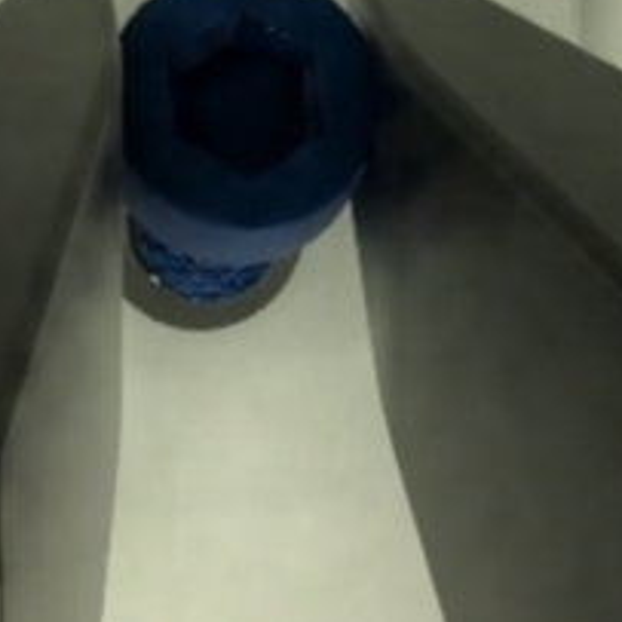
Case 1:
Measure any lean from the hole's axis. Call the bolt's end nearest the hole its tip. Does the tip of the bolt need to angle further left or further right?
Further left
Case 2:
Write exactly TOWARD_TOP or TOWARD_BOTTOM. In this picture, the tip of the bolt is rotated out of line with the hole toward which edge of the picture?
TOWARD_BOTTOM
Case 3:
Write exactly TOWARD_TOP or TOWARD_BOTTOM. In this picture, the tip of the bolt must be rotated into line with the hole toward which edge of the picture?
TOWARD_TOP
